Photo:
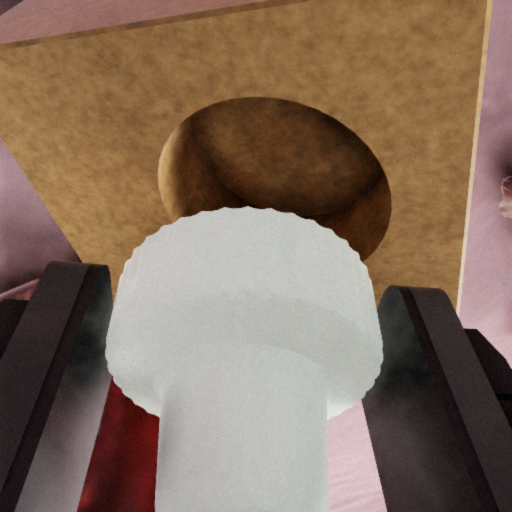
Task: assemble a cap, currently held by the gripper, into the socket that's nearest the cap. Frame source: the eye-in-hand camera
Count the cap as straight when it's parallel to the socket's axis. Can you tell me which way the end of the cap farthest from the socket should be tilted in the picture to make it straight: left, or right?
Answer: Left

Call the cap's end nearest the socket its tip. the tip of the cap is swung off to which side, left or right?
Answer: left

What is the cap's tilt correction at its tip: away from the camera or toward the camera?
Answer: The tip needs 4.5° toward the camera.

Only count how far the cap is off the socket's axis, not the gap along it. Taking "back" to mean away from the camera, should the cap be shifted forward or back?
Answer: forward

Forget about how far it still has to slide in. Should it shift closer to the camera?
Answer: Yes
